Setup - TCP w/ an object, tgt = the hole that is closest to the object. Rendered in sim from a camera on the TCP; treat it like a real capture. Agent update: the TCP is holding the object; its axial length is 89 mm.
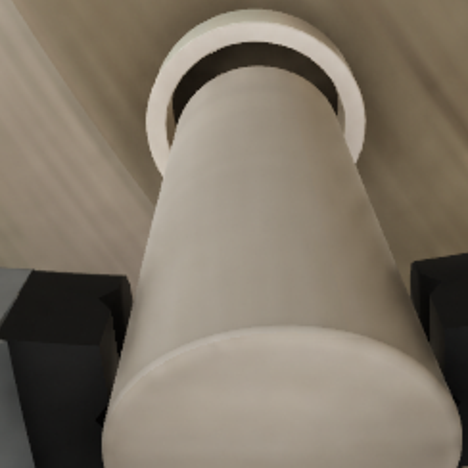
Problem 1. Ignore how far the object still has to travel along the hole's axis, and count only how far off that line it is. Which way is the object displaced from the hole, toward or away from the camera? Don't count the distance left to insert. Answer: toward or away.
away
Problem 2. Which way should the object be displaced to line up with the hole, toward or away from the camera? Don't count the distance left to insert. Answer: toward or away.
toward
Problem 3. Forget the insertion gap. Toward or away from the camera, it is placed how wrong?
Too far away from the camera
